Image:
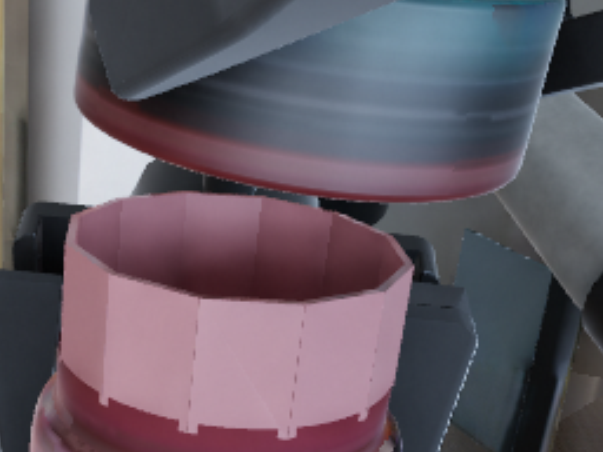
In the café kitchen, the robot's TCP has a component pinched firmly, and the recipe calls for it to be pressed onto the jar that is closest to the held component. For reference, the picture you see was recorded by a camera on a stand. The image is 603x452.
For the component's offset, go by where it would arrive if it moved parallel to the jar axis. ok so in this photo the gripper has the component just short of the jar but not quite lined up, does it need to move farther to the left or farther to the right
farther to the left
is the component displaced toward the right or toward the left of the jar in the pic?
toward the right
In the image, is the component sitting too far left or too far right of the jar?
Right
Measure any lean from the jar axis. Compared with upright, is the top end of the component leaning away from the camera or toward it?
toward
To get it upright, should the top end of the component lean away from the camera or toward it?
away
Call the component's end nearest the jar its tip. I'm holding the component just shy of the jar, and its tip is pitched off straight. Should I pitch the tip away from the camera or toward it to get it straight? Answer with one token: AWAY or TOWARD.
TOWARD
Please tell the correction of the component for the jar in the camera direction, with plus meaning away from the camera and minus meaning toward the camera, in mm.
+13.9 mm
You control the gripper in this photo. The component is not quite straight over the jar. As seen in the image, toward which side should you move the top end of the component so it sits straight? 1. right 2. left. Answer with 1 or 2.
2
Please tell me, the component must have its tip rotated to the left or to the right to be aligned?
To the right.
